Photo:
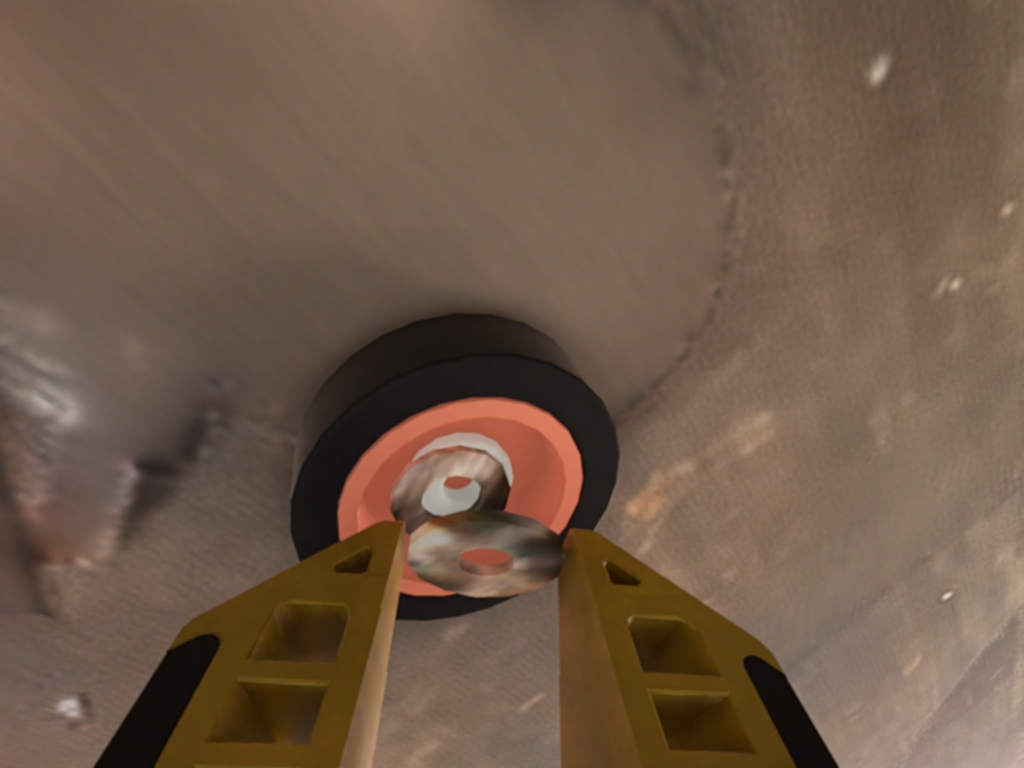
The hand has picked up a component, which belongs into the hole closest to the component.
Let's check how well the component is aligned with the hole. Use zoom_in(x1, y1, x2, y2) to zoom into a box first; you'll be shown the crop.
zoom_in(260, 340, 630, 710)
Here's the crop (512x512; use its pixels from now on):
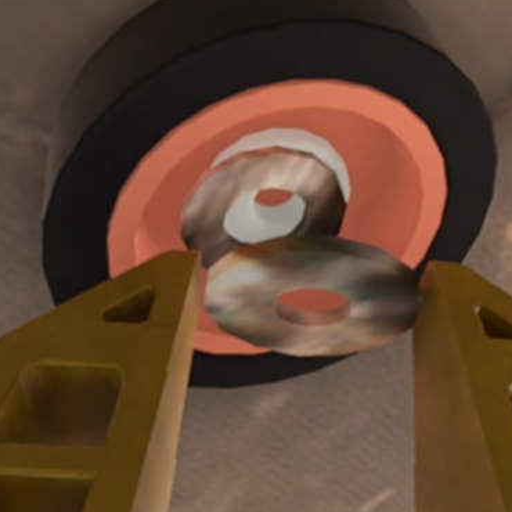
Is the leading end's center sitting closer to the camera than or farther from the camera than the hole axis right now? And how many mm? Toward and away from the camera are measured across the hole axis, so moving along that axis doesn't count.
farther, 1.6 mm
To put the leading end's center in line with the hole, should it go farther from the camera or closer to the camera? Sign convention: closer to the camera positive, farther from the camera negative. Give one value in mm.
1.6
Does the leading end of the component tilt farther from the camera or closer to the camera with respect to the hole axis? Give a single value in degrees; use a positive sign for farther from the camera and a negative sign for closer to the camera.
-12.3
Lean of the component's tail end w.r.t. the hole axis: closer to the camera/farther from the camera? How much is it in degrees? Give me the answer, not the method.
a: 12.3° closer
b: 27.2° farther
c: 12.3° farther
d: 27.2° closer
c
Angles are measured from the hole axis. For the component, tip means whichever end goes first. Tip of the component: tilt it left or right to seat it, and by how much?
Left by 16.6°
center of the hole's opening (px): [283, 230]
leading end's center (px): [313, 292]
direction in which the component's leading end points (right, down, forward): [0.00, -0.71, 0.70]
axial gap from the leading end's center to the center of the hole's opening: 11.9 mm
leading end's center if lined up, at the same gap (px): [299, 288]
